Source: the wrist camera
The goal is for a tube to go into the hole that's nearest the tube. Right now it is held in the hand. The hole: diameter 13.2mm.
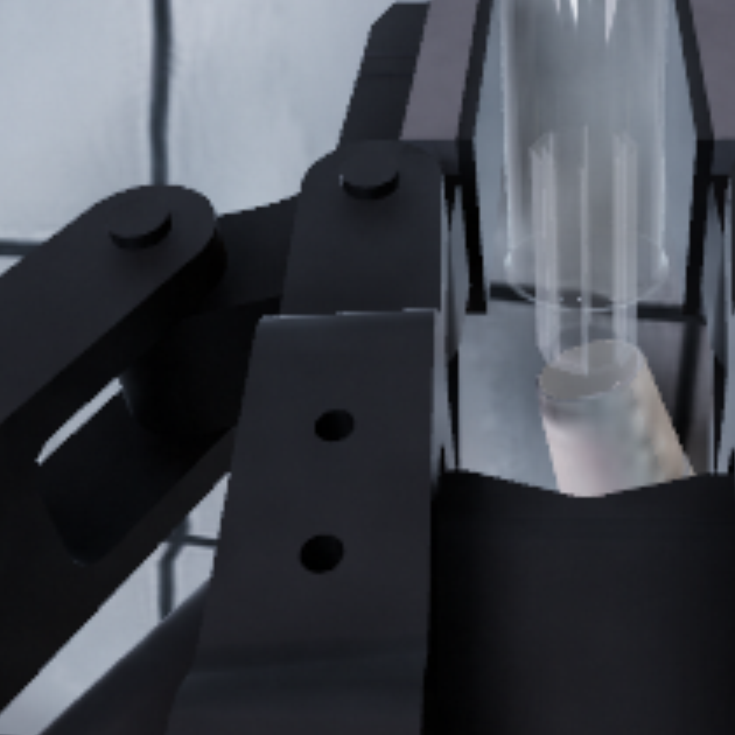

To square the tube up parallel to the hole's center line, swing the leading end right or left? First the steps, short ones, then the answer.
Leading end at (586, 346)
30 mm back along its center line: (584, 141)
If it were straight, that would be at (521, 140)
The difference has a component of 59.1 px right
At about 8.22 px/mm, that's 59.1 / 8.22 = 7.2 mm
Its rear end leans asin(7.2 / 30) = 14° that way, so its leading end points left
So: right

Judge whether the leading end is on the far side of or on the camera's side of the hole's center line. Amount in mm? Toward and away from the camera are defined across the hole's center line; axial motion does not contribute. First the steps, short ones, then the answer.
Leading end at (586, 346), hole at (588, 368)
Gap along the axis ≈ 2.3 mm
Pushed straight in, it lands at (591, 361)
Its miss has a component of 6.4 px away from the camera
Scale that way ≈ 3.77 px/mm
Offset = 6.4 / 3.77 = 1.7 mm
So: far side, 1.7 mm

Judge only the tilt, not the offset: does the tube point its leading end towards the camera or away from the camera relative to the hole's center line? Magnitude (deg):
away, 8 degrees
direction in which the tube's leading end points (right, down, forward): [0.04, 0.88, 0.46]
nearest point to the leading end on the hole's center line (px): (583, 354)
